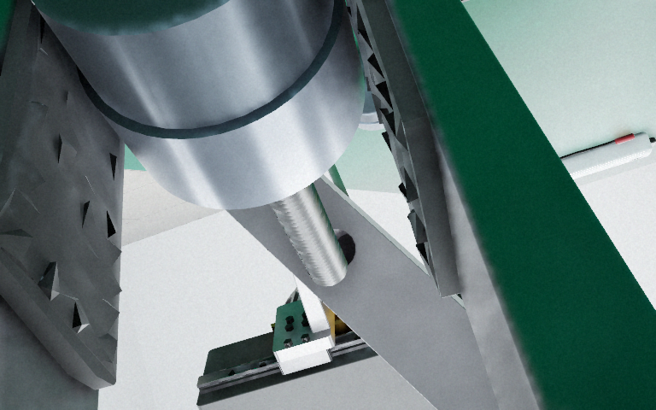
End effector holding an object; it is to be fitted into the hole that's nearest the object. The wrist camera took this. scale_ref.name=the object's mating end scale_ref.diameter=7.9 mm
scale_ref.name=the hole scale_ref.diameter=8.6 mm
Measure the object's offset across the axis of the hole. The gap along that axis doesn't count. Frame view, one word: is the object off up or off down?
down
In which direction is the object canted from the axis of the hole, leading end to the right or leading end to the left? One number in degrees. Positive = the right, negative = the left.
2
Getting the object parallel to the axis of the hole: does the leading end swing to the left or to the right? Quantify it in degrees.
left, 2°
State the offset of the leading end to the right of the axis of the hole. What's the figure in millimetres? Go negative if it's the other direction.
0.2
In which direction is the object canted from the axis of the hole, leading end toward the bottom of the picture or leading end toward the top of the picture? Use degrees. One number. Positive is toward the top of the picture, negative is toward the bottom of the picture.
-22
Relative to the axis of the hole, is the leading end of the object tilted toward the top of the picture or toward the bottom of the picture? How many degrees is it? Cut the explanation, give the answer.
down, 22°
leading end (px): (327, 267)
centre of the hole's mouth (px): (335, 249)
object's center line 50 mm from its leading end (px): (264, 137)
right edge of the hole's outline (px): (355, 249)
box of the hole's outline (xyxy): [315, 229, 355, 269]
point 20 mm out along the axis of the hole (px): (319, 247)
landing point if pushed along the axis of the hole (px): (336, 267)
